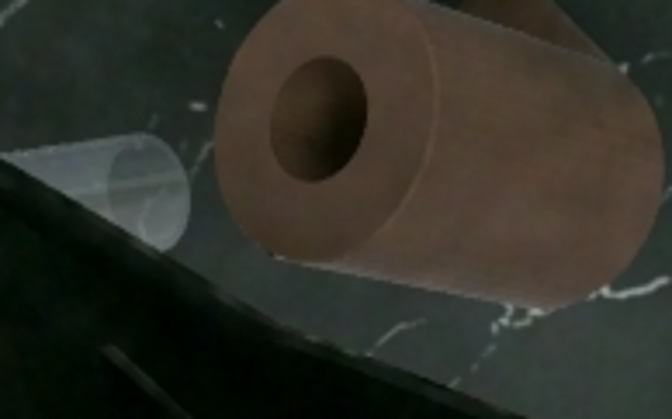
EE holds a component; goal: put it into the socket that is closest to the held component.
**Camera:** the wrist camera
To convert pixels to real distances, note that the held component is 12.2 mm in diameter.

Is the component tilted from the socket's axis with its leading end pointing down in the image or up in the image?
up
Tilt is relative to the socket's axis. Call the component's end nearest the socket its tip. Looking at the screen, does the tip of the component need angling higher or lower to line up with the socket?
Lower
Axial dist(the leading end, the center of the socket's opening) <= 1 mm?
no
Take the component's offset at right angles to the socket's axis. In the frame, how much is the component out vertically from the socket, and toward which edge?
11 mm, toward the bottom edge
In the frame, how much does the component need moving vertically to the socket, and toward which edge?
11 mm, toward the top edge
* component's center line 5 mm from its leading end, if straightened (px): (108, 185)
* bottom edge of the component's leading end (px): (141, 252)
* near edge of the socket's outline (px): (365, 129)
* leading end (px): (144, 193)
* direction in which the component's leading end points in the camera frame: [0.75, -0.13, 0.65]
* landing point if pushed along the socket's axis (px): (247, 215)
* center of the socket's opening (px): (317, 119)
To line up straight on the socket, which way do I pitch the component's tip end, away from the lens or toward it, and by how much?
Toward the lens, 5°
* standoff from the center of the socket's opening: 15 mm
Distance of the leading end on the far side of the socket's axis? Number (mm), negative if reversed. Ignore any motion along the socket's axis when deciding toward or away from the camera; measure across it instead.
6
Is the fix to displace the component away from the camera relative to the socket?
No
